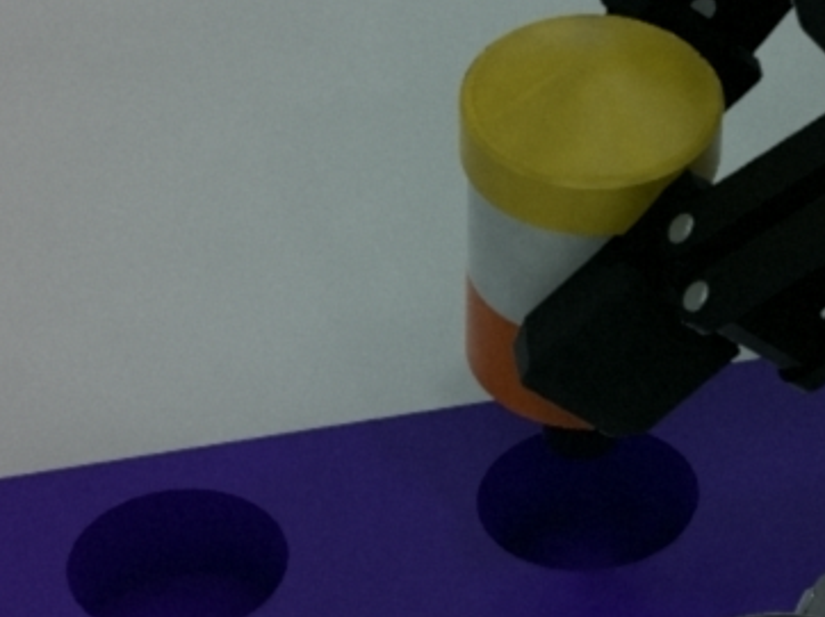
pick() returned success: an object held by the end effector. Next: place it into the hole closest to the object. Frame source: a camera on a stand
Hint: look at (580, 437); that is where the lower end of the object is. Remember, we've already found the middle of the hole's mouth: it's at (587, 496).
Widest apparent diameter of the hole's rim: 223 px
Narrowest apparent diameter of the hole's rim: 146 px
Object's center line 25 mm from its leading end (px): (585, 277)
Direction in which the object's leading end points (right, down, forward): [-0.02, 0.74, 0.68]
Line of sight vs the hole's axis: 49 degrees
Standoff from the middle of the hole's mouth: 9.4 mm
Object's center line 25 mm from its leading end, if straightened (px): (568, 269)
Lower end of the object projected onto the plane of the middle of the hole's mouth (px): (585, 498)
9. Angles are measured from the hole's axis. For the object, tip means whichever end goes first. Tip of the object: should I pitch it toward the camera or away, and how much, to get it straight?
Toward, 4°
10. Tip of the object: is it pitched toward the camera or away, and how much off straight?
Away, 4°
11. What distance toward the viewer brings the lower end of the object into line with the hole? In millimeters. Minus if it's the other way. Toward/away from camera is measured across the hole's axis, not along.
-0.3
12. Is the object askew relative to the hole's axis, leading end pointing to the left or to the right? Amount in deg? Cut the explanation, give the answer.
4 degrees left
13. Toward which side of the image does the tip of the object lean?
Left
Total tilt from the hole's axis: 6 degrees
